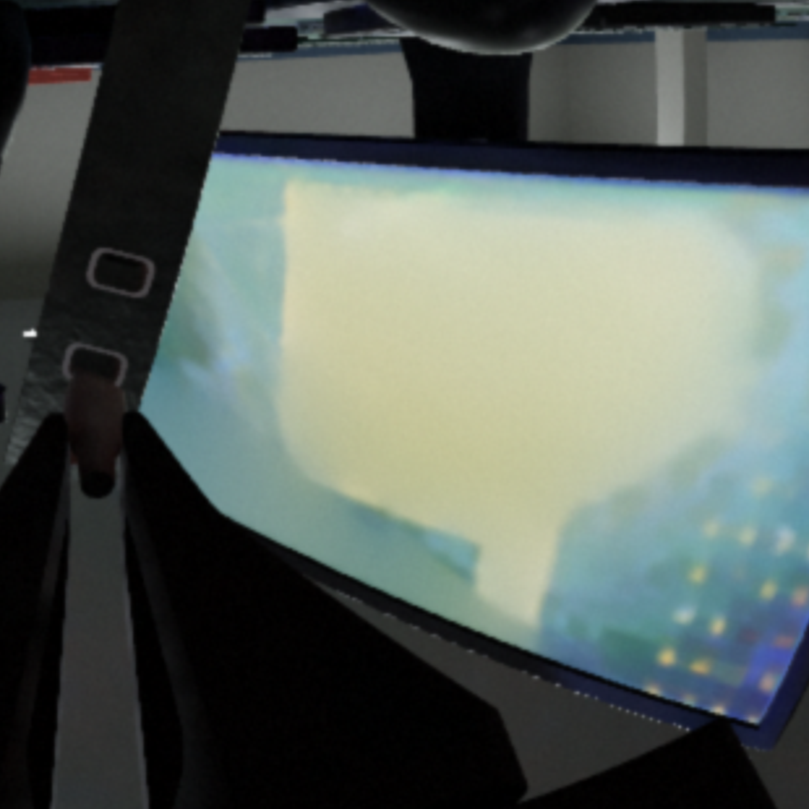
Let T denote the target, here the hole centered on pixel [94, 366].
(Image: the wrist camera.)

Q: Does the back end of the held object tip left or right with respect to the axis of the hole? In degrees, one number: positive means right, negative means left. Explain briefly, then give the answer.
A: Leading end at (94, 377)
30 mm back along its center line: (96, 476)
If it were straight, that would be at (75, 470)
The difference has a component of 22.6 px right
At about 8.04 px/mm, that's 22.6 / 8.04 = 2.8 mm
Its back end leans asin(2.8 / 30) = 5° that way, so its leading end points left
Answer: 5
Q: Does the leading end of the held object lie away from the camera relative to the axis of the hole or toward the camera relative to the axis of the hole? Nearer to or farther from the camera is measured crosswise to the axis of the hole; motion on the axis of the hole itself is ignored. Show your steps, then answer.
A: Leading end at (94, 377), hole at (94, 366)
Gap along the axis ≈ 22.5 mm
Pushed straight in, it lands at (103, 330)
Its miss has a component of 37.2 px toward the camera
Scale that way ≈ 4.84 px/mm
Offset = 37.2 / 4.84 = 7.7 mm
Answer: toward
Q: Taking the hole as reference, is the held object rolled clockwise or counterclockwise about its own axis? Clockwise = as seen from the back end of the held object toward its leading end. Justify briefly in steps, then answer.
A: Across its leading end, its midline runs from (74, 370) to (113, 384)
Matched to the hole, that would run from (73, 373) to (114, 381)
So it's rolled about 9° clockwise
Answer: clockwise
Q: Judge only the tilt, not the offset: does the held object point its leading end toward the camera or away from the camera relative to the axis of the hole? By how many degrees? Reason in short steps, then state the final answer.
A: If it were straight, the held object would be seen about 24° from end-on
It's seen about 25° from end-on
Its back end leans 25 - 24 = 1° away from the camera, so its leading end points toward the camera
Answer: 1 deg toward
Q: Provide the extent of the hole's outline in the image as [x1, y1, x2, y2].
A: [68, 347, 121, 384]
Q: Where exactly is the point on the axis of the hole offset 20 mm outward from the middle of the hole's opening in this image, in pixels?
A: (85, 411)
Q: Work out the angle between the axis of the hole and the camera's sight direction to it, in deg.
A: 23
